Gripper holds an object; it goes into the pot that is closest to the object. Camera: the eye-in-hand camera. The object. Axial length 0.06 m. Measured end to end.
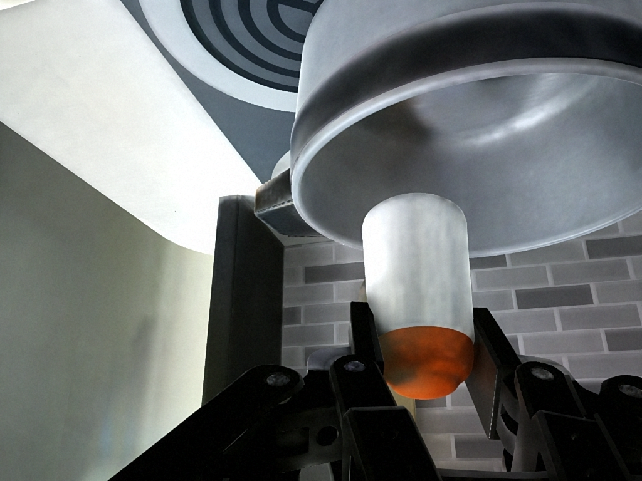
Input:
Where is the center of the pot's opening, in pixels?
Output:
(479, 195)
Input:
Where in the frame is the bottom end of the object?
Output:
(413, 220)
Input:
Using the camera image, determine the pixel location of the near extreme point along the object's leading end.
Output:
(407, 190)
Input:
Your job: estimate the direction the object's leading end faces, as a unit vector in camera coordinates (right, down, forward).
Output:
[0.04, -0.83, 0.56]
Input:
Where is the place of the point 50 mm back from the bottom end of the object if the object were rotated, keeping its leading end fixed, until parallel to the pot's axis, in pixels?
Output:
(424, 369)
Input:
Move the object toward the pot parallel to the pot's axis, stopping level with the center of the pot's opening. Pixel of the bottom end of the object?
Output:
(412, 208)
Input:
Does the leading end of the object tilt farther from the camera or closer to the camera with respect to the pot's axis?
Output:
Farther
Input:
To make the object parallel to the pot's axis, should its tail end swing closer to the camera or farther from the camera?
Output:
Farther
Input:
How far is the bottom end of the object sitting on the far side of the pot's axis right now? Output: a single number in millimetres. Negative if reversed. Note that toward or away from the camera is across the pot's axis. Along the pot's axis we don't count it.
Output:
4.0
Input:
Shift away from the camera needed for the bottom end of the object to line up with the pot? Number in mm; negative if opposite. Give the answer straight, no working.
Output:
-4.0
